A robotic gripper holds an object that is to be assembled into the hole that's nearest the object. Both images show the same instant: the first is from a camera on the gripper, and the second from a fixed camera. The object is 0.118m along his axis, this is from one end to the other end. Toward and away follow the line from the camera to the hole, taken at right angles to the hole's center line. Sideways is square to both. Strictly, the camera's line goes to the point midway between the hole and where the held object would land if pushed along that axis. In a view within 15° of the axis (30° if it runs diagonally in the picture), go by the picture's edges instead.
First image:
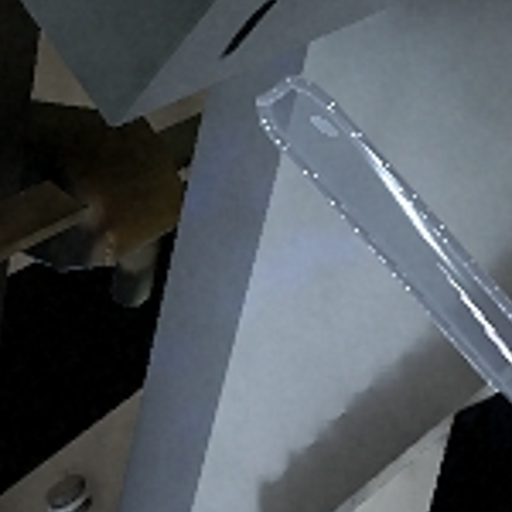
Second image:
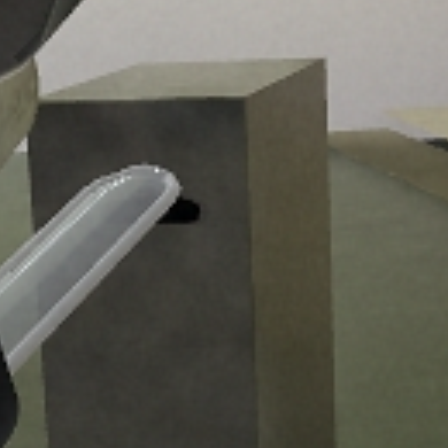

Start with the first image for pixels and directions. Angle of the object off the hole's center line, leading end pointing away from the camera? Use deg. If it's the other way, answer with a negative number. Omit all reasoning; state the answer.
-19
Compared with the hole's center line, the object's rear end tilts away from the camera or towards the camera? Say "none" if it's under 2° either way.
away
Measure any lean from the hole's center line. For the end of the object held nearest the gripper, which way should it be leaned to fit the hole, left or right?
left
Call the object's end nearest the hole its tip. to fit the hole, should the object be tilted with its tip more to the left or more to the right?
right
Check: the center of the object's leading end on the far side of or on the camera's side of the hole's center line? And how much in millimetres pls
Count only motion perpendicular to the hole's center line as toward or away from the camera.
camera's side, 5.9 mm
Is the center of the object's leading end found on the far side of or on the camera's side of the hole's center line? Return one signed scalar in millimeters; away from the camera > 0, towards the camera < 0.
-5.9
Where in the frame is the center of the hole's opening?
[247, 28]
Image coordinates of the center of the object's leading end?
[270, 87]
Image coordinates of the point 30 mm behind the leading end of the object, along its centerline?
[442, 279]
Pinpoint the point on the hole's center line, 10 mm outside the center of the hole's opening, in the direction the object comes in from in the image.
[297, 94]
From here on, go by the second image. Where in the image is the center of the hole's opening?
[149, 209]
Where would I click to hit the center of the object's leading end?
[148, 171]
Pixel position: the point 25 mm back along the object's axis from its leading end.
[33, 289]
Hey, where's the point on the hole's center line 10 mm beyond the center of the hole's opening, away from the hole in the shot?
[121, 226]
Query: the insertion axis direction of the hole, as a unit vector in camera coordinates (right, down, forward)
[0.34, -0.23, 0.91]
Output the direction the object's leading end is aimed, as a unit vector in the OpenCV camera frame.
[0.47, -0.49, 0.73]
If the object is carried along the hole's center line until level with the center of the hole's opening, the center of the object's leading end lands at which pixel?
[172, 159]
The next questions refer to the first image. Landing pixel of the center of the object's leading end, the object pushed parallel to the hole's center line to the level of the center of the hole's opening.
[224, 27]
